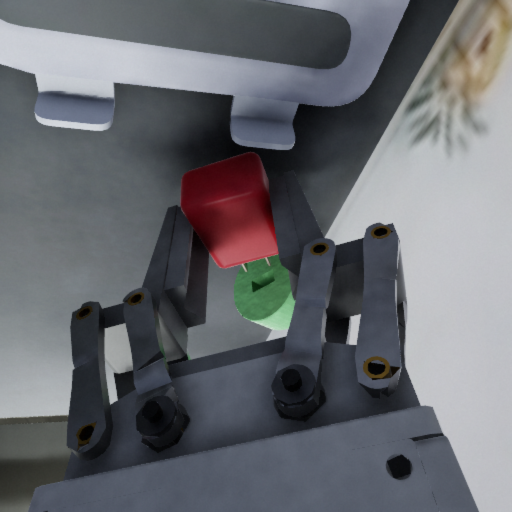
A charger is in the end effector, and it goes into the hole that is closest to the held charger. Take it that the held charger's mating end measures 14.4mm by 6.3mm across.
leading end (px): (257, 264)
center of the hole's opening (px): (262, 280)
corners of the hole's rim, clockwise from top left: (251, 280), (273, 268), (274, 281), (252, 292)
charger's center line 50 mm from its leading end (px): (224, 199)
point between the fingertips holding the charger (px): (237, 210)
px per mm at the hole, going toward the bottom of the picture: 1.8
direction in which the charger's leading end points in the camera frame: [0.29, 0.57, 0.77]
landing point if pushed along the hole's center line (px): (271, 271)
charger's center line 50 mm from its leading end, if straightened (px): (183, 224)

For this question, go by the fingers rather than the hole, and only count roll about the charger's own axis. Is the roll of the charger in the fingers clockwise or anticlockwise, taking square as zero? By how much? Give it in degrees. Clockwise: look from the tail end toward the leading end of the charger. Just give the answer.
clockwise, 2 degrees

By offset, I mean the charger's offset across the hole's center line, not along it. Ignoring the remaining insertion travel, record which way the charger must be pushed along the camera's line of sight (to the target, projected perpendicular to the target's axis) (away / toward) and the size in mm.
Away, 2.9 mm

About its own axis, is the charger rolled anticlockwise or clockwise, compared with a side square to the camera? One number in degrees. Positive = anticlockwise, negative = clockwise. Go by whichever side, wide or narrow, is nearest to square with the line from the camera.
-16

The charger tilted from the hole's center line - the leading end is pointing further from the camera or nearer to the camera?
further

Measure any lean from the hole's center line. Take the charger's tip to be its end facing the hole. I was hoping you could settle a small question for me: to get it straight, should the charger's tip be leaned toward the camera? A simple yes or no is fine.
Yes
